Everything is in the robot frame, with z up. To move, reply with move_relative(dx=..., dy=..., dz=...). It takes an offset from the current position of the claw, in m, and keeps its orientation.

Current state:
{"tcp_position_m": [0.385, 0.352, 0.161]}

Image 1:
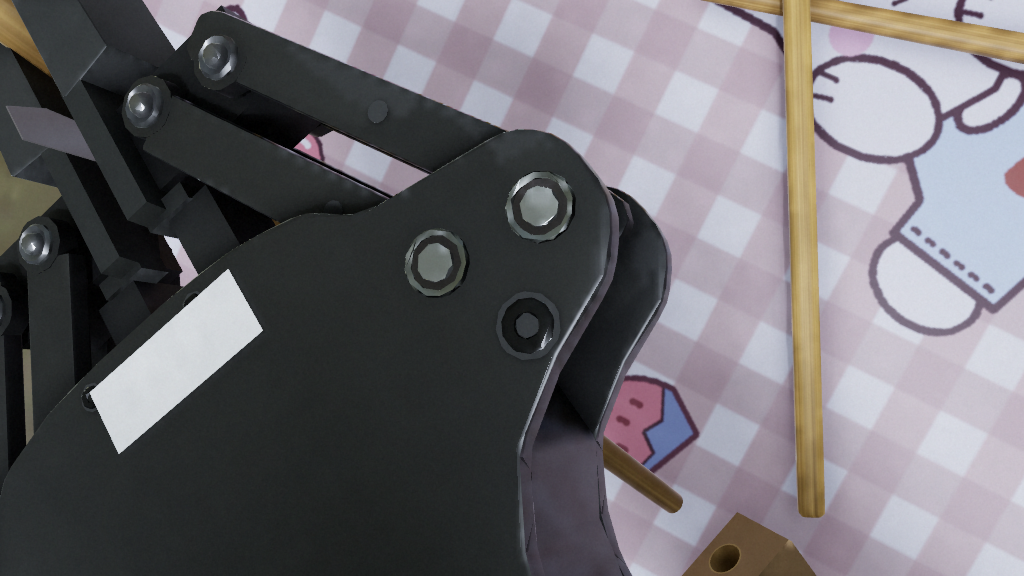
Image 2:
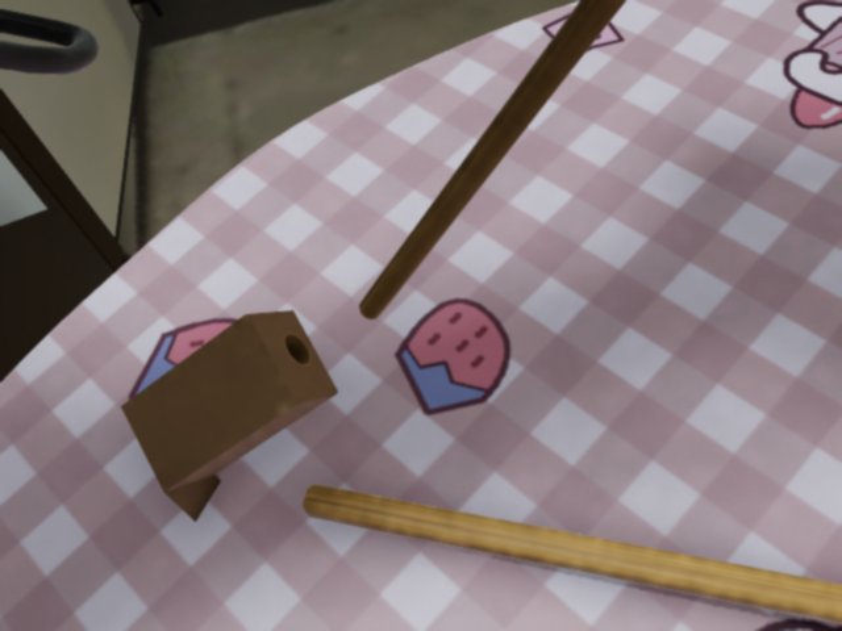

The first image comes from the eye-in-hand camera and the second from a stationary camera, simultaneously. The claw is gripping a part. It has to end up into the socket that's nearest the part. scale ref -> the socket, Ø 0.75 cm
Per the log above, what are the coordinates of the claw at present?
[0.385, 0.352, 0.161]
